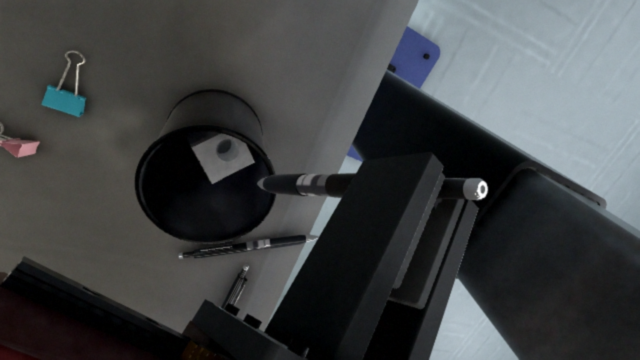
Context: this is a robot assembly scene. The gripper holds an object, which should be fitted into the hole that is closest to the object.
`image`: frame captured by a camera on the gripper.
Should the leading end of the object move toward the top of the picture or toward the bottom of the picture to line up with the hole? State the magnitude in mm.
10.9 mm up
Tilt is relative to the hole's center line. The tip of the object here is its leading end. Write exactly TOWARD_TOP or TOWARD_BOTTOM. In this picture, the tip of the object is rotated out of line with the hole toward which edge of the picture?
TOWARD_BOTTOM
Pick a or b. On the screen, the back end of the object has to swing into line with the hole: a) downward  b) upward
a
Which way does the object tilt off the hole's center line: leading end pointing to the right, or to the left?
Left
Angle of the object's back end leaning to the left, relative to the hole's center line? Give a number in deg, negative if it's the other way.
-11.0
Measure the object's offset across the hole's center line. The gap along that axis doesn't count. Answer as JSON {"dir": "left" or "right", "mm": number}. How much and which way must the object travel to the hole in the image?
{"dir": "left", "mm": 8.1}
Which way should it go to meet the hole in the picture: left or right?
Left
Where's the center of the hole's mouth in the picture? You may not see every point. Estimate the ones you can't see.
(227, 150)
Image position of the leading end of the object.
(259, 183)
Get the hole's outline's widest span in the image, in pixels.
23
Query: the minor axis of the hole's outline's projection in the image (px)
22
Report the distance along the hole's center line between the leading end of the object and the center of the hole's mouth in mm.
Can't tell exactly when looking along the axis: probably 32 to 59 mm. A look from the side would settle it.
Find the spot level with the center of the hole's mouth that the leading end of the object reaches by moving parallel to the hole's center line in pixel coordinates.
(240, 164)
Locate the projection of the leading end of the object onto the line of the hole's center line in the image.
(244, 167)
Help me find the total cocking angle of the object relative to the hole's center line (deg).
17.5
